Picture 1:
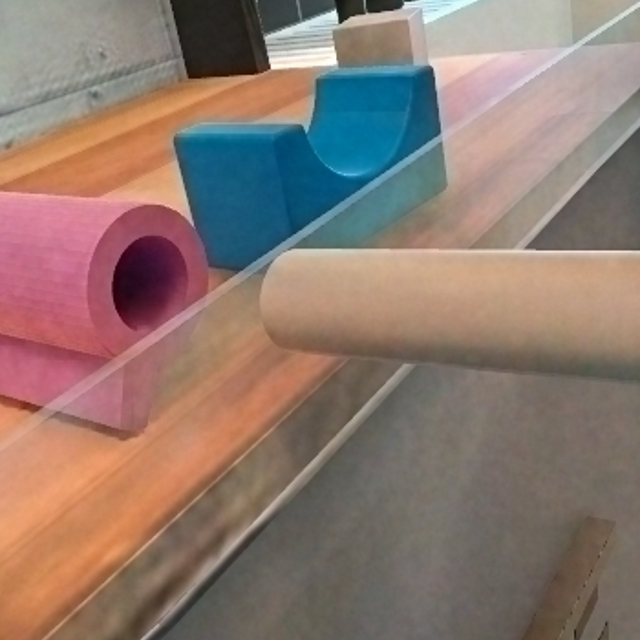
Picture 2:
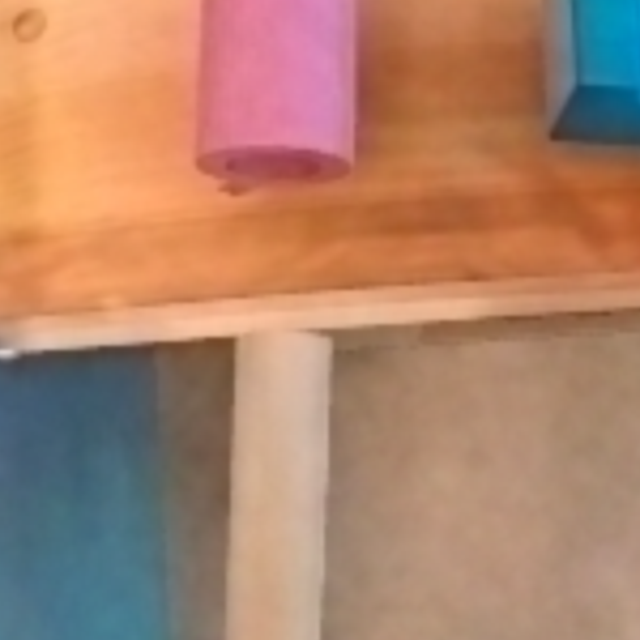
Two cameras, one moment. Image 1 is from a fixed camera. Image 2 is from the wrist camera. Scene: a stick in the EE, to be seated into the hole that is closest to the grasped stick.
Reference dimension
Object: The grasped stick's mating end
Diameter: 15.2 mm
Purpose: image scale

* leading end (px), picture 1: [293, 300]
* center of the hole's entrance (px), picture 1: [151, 284]
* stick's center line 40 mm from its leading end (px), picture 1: [546, 313]
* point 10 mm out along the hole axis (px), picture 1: [195, 291]
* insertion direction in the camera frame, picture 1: [-0.79, -0.13, 0.60]
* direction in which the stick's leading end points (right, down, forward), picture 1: [-0.78, -0.06, 0.63]
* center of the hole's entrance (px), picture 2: [273, 167]
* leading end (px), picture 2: [284, 336]
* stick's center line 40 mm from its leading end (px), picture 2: [273, 587]
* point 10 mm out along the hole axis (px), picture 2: [271, 227]
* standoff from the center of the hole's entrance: 27.6 mm
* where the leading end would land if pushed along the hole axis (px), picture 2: [289, 168]
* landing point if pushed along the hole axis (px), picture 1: [163, 282]
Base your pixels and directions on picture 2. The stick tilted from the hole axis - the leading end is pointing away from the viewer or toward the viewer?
away
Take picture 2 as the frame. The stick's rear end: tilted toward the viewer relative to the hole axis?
yes
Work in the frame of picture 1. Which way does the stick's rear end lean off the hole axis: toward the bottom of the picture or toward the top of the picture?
up
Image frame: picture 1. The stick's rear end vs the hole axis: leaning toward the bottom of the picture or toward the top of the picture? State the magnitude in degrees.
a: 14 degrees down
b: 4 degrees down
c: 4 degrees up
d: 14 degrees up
c
